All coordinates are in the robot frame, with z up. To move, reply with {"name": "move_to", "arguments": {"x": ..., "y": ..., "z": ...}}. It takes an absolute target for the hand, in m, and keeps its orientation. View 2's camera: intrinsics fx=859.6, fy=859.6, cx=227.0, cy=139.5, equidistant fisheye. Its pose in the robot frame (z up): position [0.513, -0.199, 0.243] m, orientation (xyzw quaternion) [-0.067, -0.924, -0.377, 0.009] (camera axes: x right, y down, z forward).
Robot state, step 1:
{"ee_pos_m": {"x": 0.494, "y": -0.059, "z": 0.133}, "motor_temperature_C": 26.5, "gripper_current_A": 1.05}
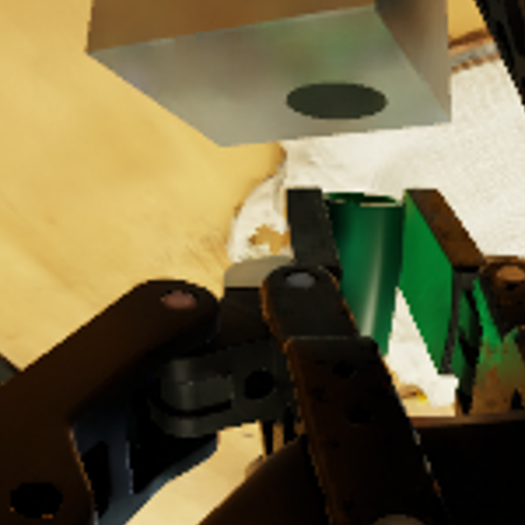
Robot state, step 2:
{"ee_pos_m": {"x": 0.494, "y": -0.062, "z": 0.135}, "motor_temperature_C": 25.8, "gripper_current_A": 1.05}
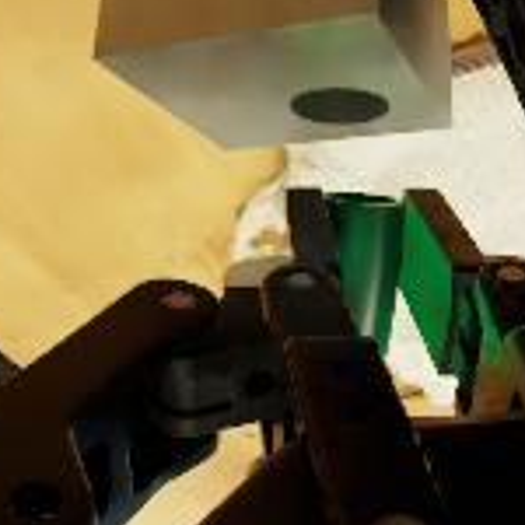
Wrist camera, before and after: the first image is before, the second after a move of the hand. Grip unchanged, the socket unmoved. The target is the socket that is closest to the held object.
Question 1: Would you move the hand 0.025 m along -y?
{"name": "move_to", "arguments": {"x": 0.494, "y": -0.087, "z": 0.135}}

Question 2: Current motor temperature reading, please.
25.8 C

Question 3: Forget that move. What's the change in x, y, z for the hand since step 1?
{"x": 0.000, "y": -0.003, "z": 0.002}
